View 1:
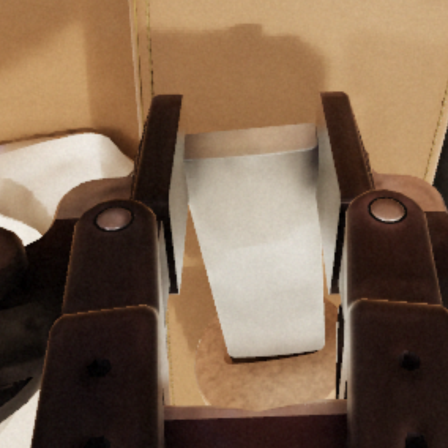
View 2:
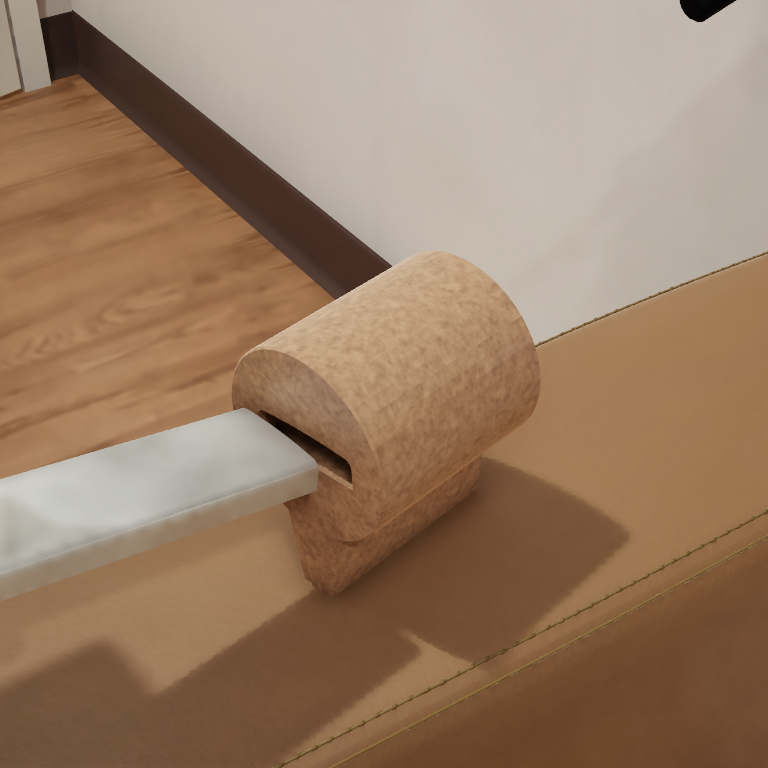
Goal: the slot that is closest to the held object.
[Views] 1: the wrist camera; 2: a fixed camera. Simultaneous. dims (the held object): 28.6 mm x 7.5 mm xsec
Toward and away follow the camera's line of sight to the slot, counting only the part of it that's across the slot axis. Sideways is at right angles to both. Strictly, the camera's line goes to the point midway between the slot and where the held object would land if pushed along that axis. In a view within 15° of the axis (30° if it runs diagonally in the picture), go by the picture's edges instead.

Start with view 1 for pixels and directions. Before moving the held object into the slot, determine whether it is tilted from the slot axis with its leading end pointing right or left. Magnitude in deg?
4° left
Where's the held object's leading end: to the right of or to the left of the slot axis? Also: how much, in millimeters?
1.7 mm right
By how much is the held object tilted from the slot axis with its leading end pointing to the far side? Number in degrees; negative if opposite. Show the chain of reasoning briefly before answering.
Leading end at (276, 343)
50 mm back along its center line: (262, 251)
If it were straight, that would be at (238, 222)
The difference has a component of 31.0 px to the near side
At about 2.83 px/mm, that's 31.0 / 2.83 = 11.0 mm
Its tail end leans asin(11.0 / 50) = 13° that way, so its leading end points to the far side
=> 13
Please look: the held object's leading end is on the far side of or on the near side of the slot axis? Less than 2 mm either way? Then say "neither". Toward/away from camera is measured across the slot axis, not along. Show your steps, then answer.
View 1: leading end at (276, 343), slot at (271, 348)
View 2: leading end at (279, 445), slot at (304, 447)
Let g be the gap along the axis, d the offset away from view 1's camera, and s the offset to the right in view 1
s ≈ 1.7 mm
In view 1 it looks 0.7 mm out along the axis: 0.6 g + 0.8 d - 0.01 s = 0.7
In view 2 it looks 4.1 mm out along the axis: 0.86 g + 0.27 d + 0.43 s = 4.1
Solving: g = 4.8 mm, d = -2.7 mm
=> near side
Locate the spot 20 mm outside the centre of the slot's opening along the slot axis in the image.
(257, 305)
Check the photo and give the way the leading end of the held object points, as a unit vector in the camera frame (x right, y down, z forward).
[0.07, 0.72, 0.69]
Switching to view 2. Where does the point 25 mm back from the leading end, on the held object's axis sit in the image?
(181, 476)
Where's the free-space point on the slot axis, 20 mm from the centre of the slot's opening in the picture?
(235, 492)
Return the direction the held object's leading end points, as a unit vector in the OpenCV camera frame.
[0.77, -0.23, 0.60]
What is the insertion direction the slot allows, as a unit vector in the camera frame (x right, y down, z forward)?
[0.69, -0.45, 0.57]
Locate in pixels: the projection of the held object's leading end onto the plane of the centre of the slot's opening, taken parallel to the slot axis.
(295, 434)
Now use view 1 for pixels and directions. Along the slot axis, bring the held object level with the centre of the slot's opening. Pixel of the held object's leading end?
(279, 353)
